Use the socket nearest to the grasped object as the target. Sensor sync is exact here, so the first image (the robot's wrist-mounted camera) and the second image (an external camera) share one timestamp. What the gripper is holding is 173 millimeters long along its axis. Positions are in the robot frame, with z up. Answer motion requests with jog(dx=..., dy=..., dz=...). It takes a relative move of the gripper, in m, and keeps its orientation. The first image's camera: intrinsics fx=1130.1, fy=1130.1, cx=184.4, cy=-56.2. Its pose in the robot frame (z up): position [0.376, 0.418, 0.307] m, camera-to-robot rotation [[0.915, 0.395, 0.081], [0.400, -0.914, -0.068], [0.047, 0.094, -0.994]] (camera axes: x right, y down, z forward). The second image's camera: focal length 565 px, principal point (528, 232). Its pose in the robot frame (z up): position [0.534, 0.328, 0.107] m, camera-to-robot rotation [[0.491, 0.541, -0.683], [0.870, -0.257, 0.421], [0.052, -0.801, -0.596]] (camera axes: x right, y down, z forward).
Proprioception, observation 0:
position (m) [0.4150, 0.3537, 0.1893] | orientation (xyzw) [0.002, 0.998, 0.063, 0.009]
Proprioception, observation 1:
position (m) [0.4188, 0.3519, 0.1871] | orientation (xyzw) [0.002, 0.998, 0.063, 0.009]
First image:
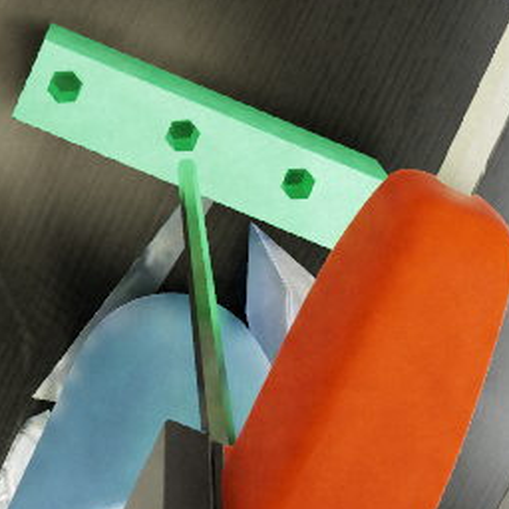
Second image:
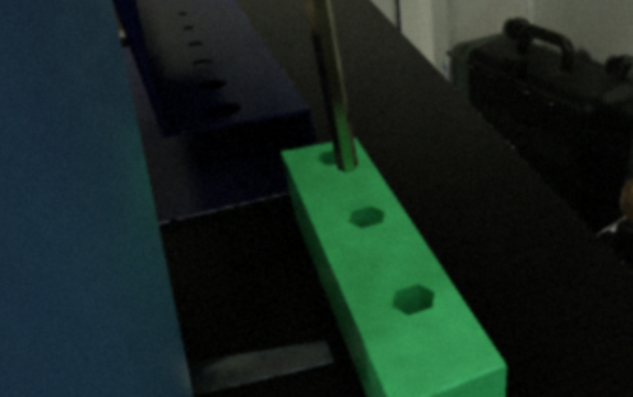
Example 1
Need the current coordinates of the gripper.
[0.4188, 0.3519, 0.1871]
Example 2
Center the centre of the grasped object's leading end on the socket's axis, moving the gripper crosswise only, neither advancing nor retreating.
jog(dx=-0.0016, dy=0.0030, dz=0.0000)
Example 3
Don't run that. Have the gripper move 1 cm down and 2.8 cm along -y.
jog(dx=0.0000, dy=-0.0280, dz=-0.0100)
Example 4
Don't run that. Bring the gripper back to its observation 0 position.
jog(dx=-0.0038, dy=0.0018, dz=0.0022)
